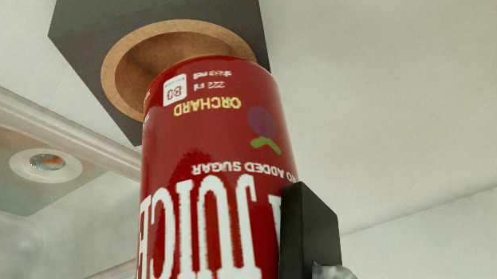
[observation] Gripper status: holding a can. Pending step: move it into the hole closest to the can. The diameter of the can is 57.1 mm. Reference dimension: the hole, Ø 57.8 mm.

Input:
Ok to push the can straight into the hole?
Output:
Not yet. Swing the can's rear end 2 degrees to the right and 3 degrees nearer to the camera, pivoting on its leading end. Shift the can 12.8 mm to the left and 0.7 mm further from the camera. Then guide it straight in.
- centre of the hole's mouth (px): x=181, y=82
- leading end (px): x=211, y=91
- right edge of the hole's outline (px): x=245, y=75
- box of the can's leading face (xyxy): [154, 51, 268, 122]
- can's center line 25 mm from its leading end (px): x=215, y=141
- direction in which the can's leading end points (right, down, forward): [-0.06, -0.81, 0.59]
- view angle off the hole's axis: 47 degrees
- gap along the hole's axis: 8.0 mm
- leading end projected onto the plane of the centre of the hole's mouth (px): x=209, y=78
